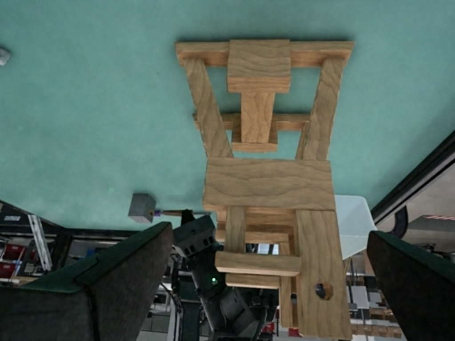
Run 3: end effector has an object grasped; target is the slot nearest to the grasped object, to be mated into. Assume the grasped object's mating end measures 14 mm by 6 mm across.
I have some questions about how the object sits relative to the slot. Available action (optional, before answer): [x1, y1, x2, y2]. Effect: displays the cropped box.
[120, 150, 220, 250]
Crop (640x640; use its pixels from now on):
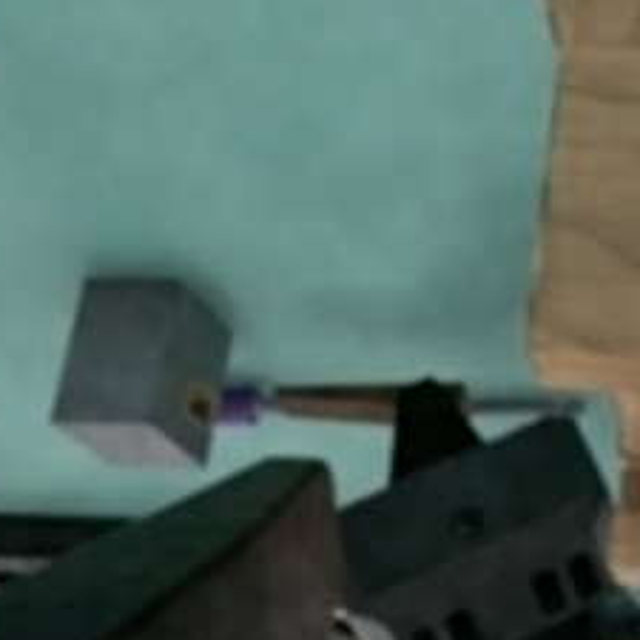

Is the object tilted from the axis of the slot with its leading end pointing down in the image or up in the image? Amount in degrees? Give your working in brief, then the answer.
Leading end at (279, 401)
50 mm back along its center line: (453, 406)
If it were straight, that would be at (452, 406)
The difference has a component of 0.4 px up in the image
At about 3.64 px/mm, that's 0.4 / 3.64 = 0.1 mm
Its rear end leans asin(0.1 / 50) = 0° that way
So: 0°

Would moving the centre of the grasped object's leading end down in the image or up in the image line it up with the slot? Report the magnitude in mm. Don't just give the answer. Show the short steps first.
Leading end at (279, 401), slot at (200, 405)
Gap along the axis ≈ 22.0 mm
Pushed straight in, it lands at (205, 399)
Its miss has a component of 6.1 px up in the image
Scale that way ≈ 3.59 px/mm
Offset = 6.1 / 3.59 = 1.7 mm
So: down, 1.7 mm

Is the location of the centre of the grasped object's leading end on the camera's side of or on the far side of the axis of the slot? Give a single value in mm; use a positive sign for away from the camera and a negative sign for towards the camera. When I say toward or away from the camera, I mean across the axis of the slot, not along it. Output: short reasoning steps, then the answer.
Leading end at (279, 401), slot at (200, 405)
Gap along the axis ≈ 22.0 mm
Pushed straight in, it lands at (205, 399)
Its miss has a component of 4.3 px away from the camera
Scale that way ≈ 1.44 px/mm
Offset = 4.3 / 1.44 = 3.0 mm
So: 3.0

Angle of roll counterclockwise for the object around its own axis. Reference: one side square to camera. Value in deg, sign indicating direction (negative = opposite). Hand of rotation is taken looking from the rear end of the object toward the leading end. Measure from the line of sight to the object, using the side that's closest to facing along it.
-27

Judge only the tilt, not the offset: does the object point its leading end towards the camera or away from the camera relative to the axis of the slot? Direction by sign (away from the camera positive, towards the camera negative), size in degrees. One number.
-1
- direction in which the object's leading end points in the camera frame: [-0.99, -0.01, 0.12]
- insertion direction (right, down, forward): [-0.99, 0.00, 0.13]
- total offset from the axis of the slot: 3.5 mm
